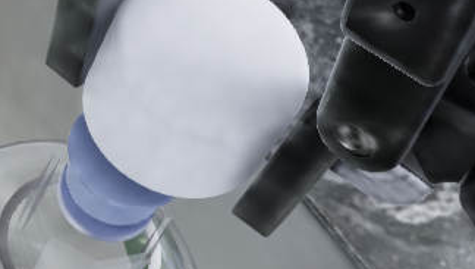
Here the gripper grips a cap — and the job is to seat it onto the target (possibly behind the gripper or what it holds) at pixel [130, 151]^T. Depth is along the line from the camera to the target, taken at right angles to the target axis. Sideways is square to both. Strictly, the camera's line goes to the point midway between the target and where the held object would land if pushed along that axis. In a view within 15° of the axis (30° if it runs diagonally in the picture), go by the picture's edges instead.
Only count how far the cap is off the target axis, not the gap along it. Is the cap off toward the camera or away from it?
away

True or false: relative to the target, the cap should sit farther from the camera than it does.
False

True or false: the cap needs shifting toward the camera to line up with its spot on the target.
True

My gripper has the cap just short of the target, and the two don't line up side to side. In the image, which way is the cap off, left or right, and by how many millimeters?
Right, 3.5 mm
